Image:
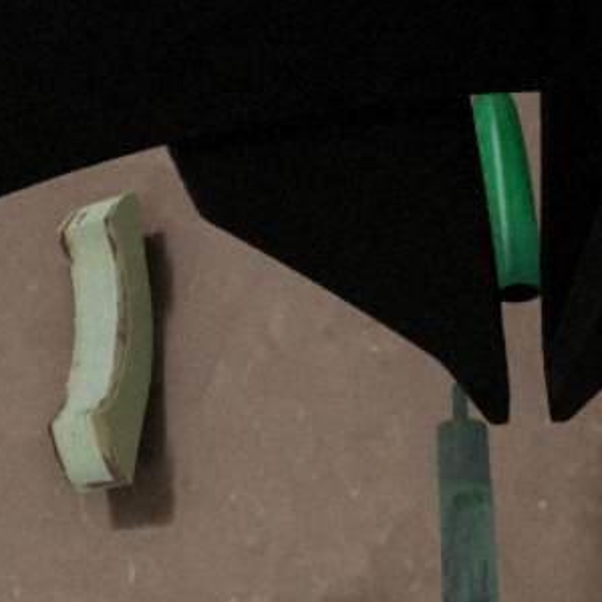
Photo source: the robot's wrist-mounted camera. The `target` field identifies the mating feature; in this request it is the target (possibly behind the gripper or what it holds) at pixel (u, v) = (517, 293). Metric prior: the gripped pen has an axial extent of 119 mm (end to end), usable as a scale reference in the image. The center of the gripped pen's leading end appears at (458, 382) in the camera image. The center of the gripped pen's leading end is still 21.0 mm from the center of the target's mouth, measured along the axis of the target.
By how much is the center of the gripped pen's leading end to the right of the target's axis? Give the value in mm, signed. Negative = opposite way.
-10.3

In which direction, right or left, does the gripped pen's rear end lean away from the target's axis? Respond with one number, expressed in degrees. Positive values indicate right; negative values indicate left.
0

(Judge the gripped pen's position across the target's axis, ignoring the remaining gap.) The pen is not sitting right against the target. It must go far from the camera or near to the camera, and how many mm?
Far from the camera, by 17.6 mm.

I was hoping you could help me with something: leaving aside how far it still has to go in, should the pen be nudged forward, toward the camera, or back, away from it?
back

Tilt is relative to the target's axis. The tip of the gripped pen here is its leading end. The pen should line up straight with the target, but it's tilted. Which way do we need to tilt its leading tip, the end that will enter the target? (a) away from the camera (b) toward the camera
b
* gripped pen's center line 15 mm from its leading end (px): (464, 482)
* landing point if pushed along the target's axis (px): (448, 252)
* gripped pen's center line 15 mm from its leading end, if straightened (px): (464, 486)
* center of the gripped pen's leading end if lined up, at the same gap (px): (528, 409)
